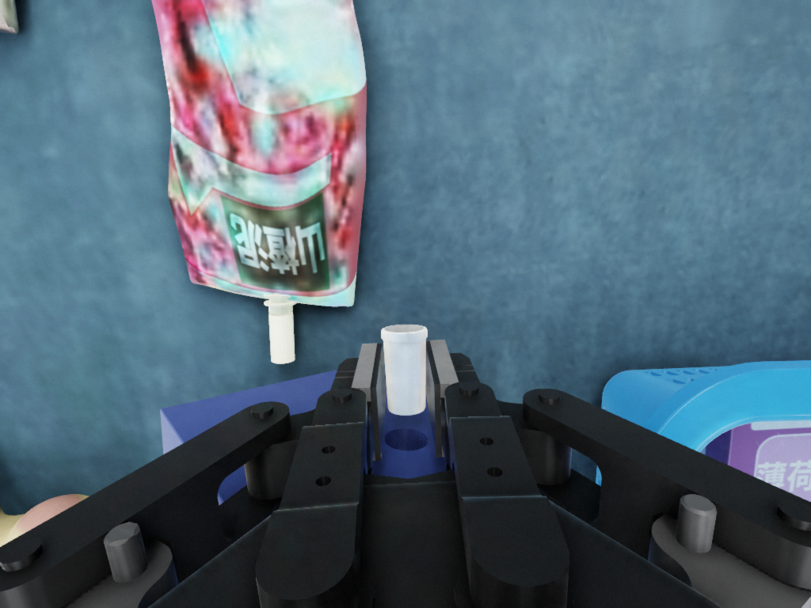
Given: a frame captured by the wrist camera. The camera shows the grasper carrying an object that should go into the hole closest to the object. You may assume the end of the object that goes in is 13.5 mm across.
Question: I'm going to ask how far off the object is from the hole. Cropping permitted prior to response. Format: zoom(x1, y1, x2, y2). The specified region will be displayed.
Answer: zoom(310, 300, 490, 480)
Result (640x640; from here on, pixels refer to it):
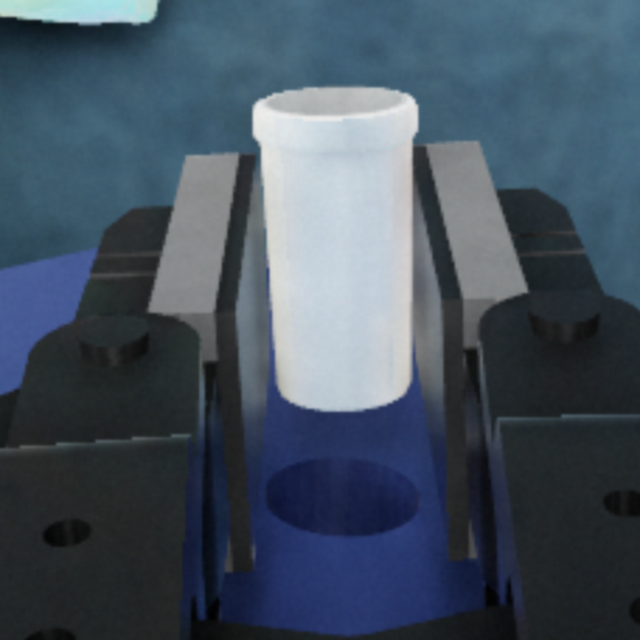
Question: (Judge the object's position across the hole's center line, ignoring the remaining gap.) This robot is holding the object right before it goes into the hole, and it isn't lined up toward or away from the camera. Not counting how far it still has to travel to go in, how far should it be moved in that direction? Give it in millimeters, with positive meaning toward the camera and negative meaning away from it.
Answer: -2 mm
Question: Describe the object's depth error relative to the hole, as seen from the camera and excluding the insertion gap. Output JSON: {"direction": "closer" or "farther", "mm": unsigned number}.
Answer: {"direction": "closer", "mm": 2}
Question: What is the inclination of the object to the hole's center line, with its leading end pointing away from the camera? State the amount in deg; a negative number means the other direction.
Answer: -4
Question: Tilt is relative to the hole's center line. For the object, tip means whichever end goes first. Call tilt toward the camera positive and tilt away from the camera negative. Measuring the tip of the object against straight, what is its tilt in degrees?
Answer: +4°
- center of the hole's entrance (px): (342, 495)
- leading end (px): (344, 388)
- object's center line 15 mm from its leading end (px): (339, 233)
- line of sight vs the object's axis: 69°
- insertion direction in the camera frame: [-0.04, 0.98, 0.21]
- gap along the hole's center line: 12 mm
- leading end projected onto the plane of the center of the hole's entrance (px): (338, 504)
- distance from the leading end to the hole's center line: 2 mm
